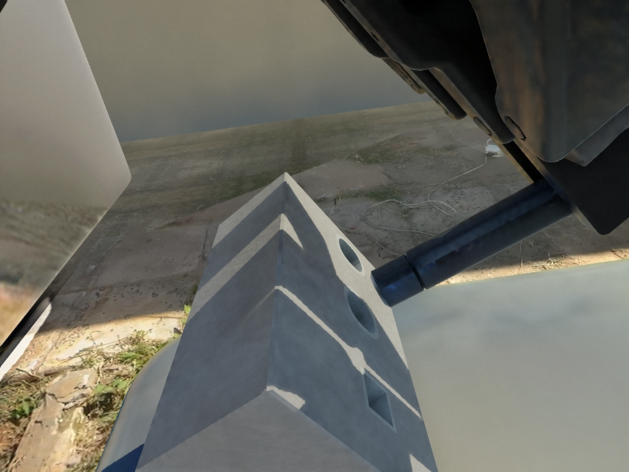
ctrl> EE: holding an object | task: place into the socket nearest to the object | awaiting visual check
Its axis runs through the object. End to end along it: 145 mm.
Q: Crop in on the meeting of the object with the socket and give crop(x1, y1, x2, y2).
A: crop(340, 200, 520, 380)
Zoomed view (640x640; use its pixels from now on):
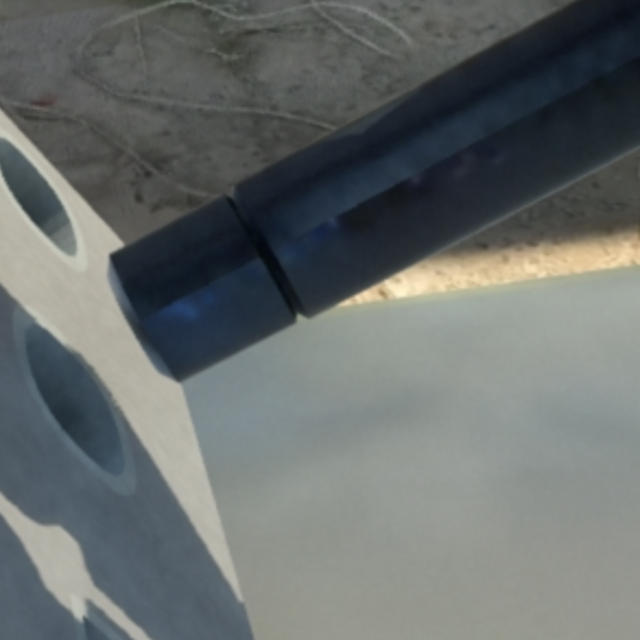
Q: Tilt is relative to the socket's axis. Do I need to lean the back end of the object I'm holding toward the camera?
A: Yes.
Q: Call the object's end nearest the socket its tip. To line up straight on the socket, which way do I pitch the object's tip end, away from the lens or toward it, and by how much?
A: Away from the lens, 10°
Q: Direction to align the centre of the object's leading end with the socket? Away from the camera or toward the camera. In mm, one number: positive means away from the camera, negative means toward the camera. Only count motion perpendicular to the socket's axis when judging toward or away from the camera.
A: -4.3
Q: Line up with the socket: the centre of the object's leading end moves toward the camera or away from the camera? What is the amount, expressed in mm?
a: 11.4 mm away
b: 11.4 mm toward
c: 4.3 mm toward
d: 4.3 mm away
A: c
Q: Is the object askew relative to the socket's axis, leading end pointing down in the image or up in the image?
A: Up
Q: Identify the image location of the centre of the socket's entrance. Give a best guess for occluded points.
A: (74, 397)
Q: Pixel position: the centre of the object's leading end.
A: (132, 324)
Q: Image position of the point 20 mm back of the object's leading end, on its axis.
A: (361, 203)
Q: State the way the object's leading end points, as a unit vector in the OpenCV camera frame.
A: [-0.86, 0.48, 0.14]
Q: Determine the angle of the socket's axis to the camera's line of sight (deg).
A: 72
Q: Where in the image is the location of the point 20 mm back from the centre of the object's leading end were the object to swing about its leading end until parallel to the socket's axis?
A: (350, 185)
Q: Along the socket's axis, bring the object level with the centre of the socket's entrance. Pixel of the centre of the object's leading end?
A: (72, 362)
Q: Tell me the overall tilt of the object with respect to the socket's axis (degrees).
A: 11
